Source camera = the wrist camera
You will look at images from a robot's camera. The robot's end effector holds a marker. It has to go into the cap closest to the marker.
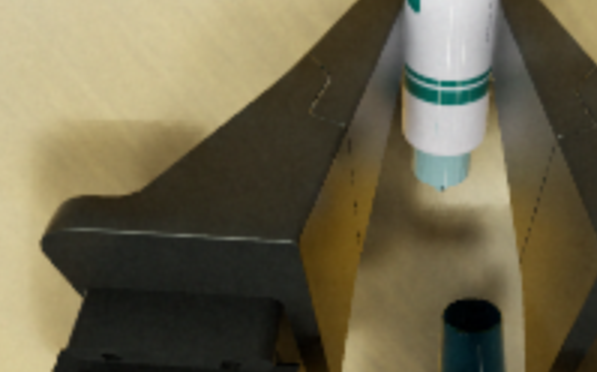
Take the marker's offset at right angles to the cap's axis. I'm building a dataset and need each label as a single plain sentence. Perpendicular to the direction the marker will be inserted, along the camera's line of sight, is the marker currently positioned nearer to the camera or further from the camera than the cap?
It is positioned further from the camera.
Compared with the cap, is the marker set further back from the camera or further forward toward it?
Further back
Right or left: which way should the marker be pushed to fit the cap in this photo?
It should be pushed to the right.
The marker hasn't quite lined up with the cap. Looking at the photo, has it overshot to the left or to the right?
It has overshot to the left.
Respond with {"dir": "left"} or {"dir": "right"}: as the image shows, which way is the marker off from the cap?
{"dir": "left"}
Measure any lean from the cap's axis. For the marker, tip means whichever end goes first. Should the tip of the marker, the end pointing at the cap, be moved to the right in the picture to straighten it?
Yes
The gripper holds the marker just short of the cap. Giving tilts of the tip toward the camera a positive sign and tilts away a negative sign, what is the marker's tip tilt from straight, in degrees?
-15°
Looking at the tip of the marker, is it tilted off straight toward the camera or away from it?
Away
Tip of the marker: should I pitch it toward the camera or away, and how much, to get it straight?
Toward, 15°
